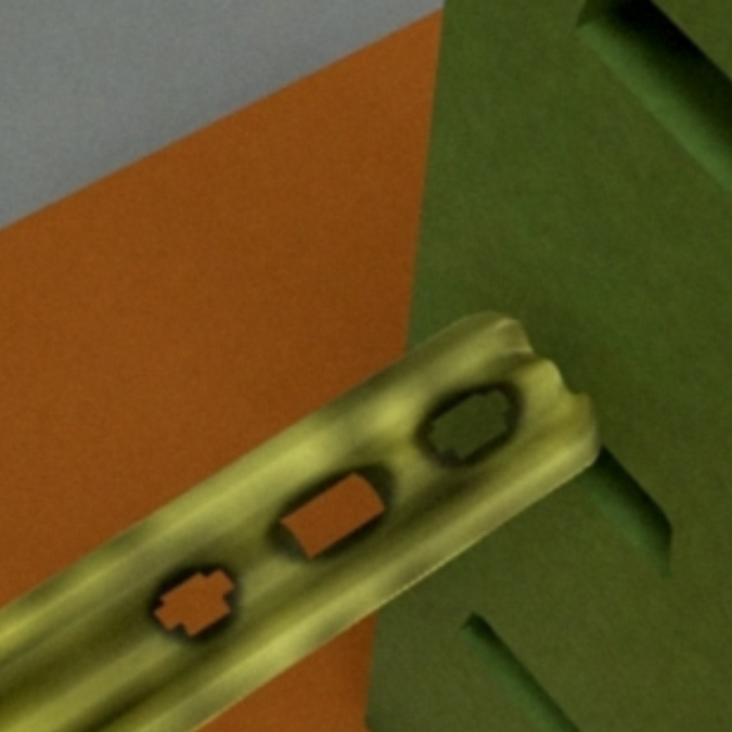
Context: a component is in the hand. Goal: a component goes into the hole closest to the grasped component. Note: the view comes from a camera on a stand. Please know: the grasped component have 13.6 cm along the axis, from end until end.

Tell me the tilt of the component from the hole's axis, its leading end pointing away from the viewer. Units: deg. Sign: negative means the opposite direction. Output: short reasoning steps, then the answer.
If it were straight, the component would be seen about 64° from end-on
It's seen about 66° from end-on
Its rear end leans 66 - 64 = 2° away from the viewer, so its leading end points toward the viewer
So: -2
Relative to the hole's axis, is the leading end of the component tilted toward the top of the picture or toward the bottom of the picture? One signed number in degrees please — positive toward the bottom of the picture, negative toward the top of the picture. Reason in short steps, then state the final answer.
Leading end at (552, 367)
30 mm back along its center line: (173, 613)
If it were straight, that would be at (171, 602)
The difference has a component of 9.6 px toward the bottom of the picture
At about 16.61 px/mm, that's 9.6 / 16.61 = 0.6 mm
Its rear end leans asin(0.6 / 30) = 1° that way, so its leading end points toward the top of the picture
So: -1
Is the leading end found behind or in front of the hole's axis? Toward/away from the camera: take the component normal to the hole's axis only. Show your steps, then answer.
Leading end at (552, 367), hole at (590, 465)
Gap along the axis ≈ 2.6 mm
Pushed straight in, it lands at (583, 348)
Its miss has a component of 55.1 px toward the viewer
Scale that way ≈ 6.65 px/mm
Offset = 55.1 / 6.65 = 8.3 mm
So: In front
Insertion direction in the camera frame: [0.78, -0.53, 0.33]
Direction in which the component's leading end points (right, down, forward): [0.78, -0.55, 0.30]
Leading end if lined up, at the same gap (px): (562, 484)
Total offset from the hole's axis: 10.8 mm
